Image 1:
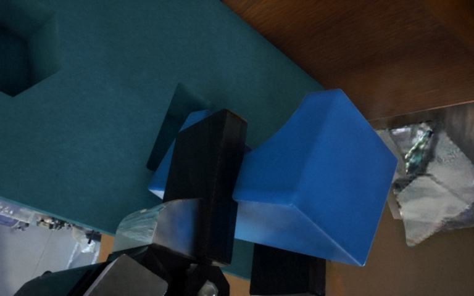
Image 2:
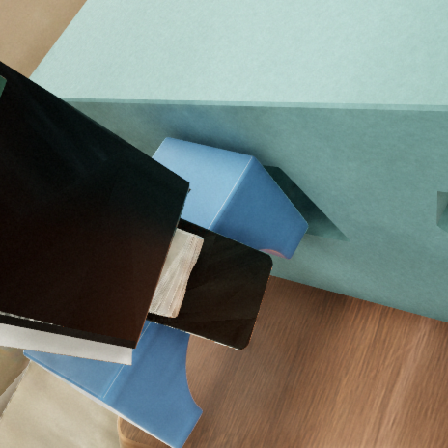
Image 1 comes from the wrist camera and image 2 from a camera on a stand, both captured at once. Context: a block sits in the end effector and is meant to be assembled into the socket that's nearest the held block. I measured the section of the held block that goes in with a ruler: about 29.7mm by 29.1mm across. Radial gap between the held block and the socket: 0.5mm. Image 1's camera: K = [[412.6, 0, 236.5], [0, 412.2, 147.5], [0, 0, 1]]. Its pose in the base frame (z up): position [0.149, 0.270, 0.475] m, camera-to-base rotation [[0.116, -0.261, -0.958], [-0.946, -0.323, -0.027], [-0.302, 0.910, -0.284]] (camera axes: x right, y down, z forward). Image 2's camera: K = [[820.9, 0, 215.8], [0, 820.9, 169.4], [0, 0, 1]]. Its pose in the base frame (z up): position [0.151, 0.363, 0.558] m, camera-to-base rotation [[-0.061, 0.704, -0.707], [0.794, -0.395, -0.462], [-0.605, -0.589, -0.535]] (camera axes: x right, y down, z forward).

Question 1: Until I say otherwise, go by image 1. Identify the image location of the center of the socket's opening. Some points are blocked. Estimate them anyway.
(198, 142)
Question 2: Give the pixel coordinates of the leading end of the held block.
(200, 173)
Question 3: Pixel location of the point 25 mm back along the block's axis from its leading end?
(249, 174)
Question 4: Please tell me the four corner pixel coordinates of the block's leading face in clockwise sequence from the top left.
(190, 111), (246, 160), (209, 232), (144, 188)
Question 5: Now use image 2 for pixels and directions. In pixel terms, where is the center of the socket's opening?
(273, 199)
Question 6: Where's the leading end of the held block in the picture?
(238, 180)
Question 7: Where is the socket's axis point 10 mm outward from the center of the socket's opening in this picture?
(253, 233)
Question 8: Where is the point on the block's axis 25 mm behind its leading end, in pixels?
(185, 267)
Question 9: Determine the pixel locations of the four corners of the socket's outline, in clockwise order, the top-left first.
(198, 158), (279, 167), (352, 242), (268, 226)
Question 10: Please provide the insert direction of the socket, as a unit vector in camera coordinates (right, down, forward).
[0.50, -0.80, 0.32]
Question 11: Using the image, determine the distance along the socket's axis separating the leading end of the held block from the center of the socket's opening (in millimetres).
1.4
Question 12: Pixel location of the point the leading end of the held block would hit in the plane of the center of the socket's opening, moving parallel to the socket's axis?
(241, 175)
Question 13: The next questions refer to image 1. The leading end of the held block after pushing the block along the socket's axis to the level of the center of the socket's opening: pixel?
(197, 172)
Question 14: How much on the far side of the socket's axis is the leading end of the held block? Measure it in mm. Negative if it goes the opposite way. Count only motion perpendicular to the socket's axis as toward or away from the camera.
-0.5
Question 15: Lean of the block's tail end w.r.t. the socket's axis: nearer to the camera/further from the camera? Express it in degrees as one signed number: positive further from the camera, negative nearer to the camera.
-0.3
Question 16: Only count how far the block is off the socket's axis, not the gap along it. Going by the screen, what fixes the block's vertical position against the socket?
Bring it higher
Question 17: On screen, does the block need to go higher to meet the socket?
Yes
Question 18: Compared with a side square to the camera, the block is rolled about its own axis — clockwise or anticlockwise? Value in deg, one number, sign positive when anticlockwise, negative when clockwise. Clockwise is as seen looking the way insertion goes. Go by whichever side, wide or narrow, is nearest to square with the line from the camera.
-31.3
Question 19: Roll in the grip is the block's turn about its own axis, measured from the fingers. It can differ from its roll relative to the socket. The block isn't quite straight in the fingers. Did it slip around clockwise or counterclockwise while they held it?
It slipped around clockwise, 10.9 degrees.
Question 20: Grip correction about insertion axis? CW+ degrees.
-10.9°
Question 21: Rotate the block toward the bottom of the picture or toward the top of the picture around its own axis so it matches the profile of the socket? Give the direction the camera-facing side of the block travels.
Down
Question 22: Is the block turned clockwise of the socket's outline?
Yes.
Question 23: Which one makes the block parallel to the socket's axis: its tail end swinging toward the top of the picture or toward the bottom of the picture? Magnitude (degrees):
0.1° down
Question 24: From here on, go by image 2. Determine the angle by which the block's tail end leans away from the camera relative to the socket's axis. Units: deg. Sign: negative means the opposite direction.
-0.3
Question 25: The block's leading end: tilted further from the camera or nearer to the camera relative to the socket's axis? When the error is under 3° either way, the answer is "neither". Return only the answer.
neither
